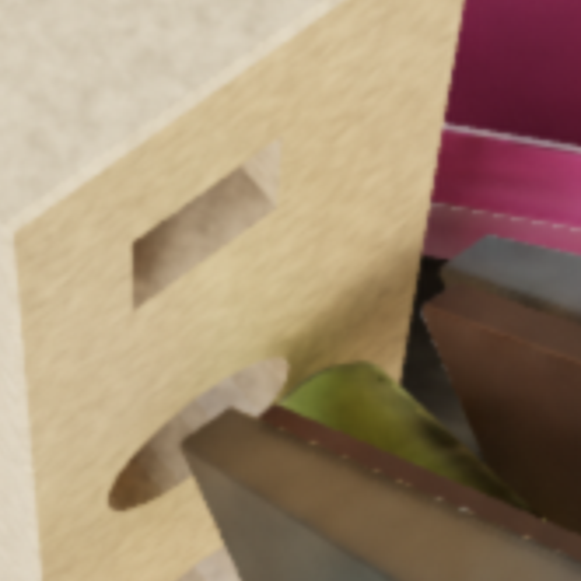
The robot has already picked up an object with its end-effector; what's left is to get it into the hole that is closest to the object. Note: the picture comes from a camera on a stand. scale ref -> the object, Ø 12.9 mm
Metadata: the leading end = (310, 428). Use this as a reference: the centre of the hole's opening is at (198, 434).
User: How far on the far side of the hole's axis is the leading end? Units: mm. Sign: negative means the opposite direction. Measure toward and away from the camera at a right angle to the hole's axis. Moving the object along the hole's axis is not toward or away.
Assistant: 8.9
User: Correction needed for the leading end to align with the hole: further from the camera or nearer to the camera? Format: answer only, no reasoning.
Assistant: nearer
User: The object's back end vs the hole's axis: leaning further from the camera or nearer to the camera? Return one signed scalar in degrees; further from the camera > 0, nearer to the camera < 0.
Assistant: -15
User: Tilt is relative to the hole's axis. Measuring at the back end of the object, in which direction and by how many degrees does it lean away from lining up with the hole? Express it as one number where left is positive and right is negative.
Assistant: -5°
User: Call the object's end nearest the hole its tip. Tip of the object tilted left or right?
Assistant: Left
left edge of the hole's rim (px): (108, 509)
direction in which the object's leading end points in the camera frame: [-0.58, -0.53, 0.61]
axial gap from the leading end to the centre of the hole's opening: 2.3 mm
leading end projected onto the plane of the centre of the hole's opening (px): (289, 402)
